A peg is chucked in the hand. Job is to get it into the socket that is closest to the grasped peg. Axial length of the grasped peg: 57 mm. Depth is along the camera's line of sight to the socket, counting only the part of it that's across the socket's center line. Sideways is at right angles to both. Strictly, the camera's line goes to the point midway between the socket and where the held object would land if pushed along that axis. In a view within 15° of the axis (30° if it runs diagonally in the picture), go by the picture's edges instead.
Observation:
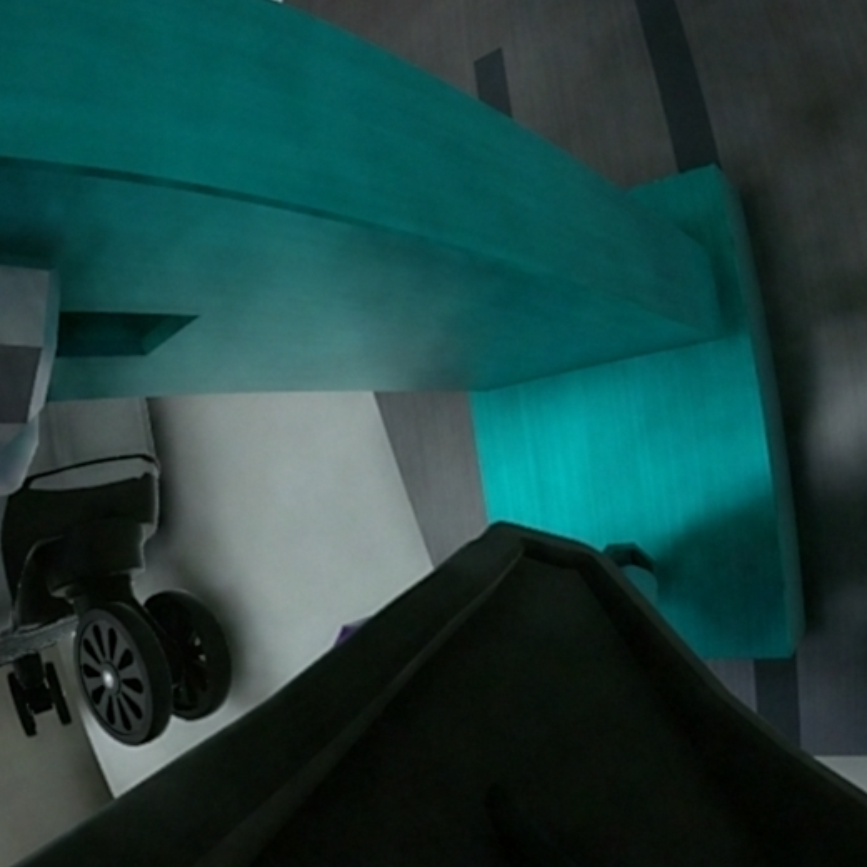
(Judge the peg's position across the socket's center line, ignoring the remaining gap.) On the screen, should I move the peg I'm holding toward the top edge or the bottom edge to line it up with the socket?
top

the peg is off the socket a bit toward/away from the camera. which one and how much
toward, 2.5 mm
